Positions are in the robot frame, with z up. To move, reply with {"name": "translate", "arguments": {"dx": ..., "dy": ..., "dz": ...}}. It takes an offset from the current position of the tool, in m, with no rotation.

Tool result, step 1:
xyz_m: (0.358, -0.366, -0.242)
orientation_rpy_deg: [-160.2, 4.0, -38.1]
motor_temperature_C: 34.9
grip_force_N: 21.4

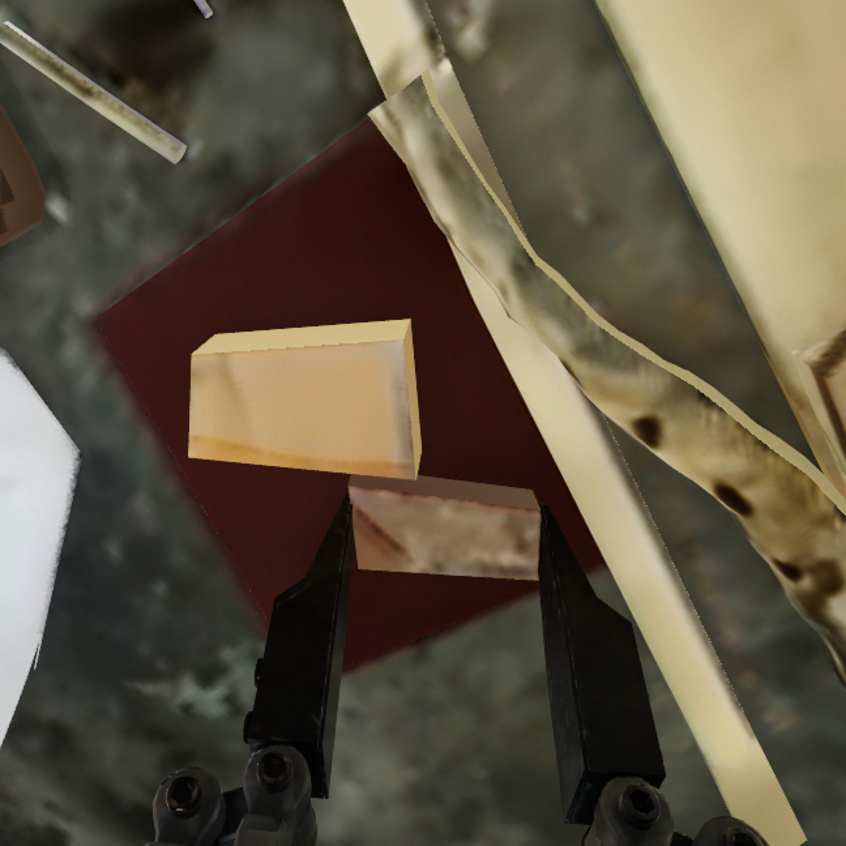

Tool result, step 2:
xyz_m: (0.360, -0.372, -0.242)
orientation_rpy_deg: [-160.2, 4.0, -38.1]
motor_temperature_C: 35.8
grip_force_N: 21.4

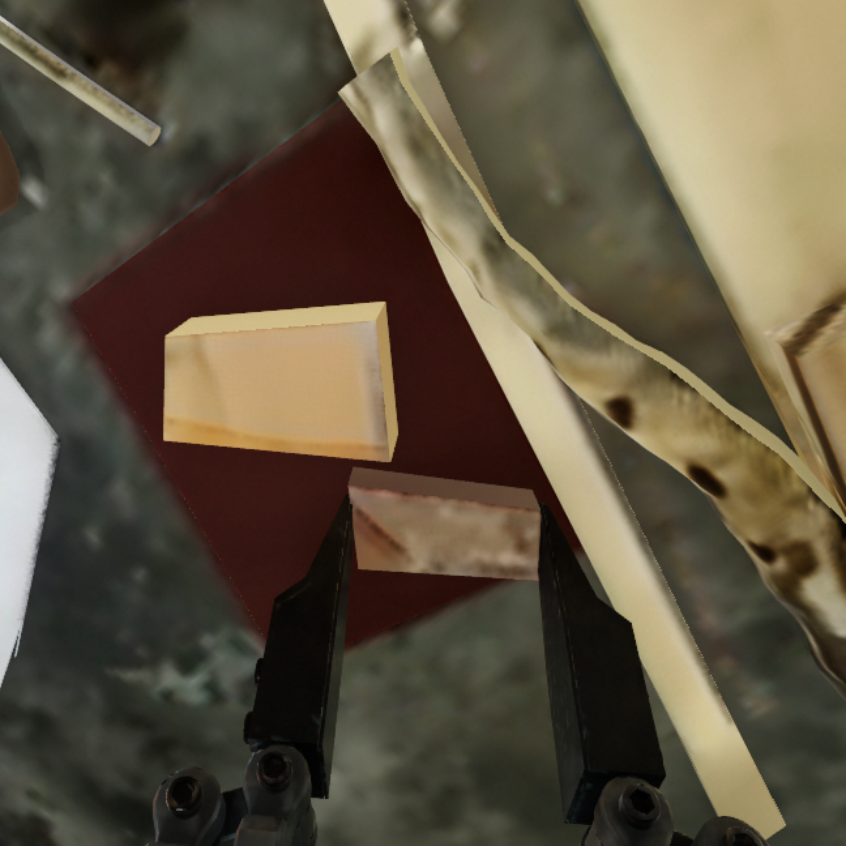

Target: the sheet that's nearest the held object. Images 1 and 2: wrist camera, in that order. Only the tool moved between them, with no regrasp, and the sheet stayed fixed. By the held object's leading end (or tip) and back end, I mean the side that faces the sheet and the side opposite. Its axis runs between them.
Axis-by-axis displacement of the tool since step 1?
(0.002, -0.006, 0.000)
